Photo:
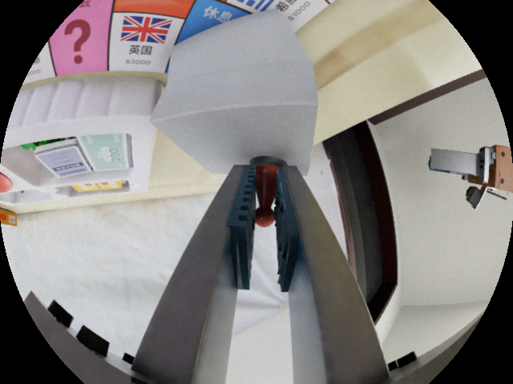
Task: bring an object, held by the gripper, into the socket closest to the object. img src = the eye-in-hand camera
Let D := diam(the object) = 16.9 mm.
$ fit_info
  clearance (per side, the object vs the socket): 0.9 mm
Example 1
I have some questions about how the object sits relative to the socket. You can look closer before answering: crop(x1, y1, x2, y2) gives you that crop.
crop(190, 130, 320, 260)
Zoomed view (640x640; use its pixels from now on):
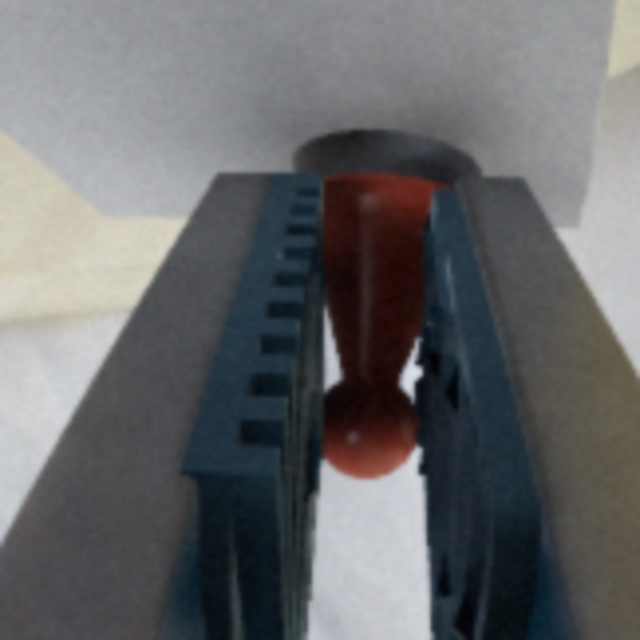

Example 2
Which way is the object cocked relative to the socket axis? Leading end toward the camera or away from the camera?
toward

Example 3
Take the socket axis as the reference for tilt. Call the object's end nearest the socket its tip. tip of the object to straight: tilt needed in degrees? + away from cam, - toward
+6°

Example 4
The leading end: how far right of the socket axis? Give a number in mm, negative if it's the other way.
+0.2

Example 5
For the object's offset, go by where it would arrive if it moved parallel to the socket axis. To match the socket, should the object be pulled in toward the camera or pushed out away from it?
Pushed out

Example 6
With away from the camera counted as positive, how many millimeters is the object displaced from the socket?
-2.0 mm

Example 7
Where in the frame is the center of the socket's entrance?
[386, 171]

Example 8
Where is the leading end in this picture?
[387, 198]

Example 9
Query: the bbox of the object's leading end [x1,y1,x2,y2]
[297, 170, 476, 222]

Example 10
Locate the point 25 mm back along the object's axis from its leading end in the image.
[362, 464]

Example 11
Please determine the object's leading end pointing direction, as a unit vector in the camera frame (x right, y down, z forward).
[0.10, -0.98, 0.15]

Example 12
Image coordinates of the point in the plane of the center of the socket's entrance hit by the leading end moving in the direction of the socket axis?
[390, 163]
